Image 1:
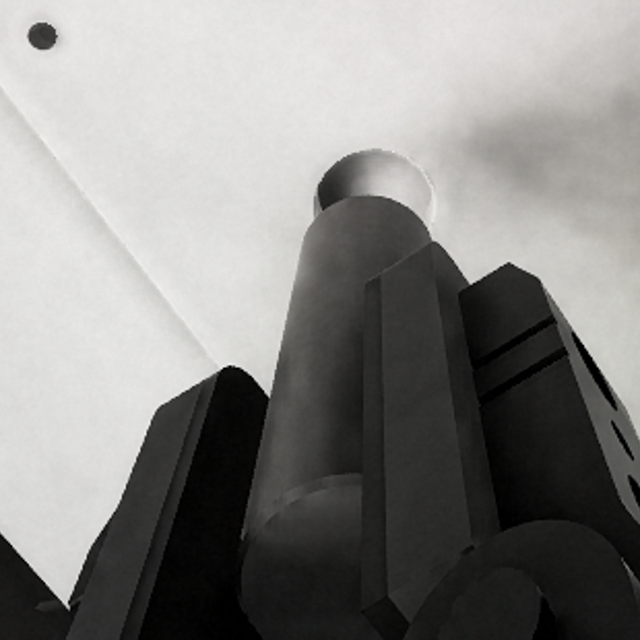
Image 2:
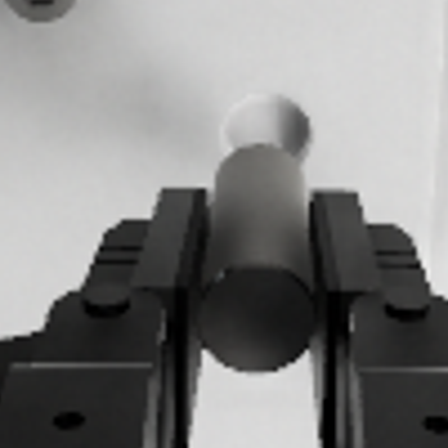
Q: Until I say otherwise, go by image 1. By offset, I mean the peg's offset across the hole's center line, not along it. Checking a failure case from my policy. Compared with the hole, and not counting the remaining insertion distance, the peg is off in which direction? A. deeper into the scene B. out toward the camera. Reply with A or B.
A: B
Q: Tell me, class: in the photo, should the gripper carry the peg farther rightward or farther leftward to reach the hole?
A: It should carry it farther rightward.
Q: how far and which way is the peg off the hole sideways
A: 0.8 mm left
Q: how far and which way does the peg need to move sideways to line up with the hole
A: 0.8 mm right
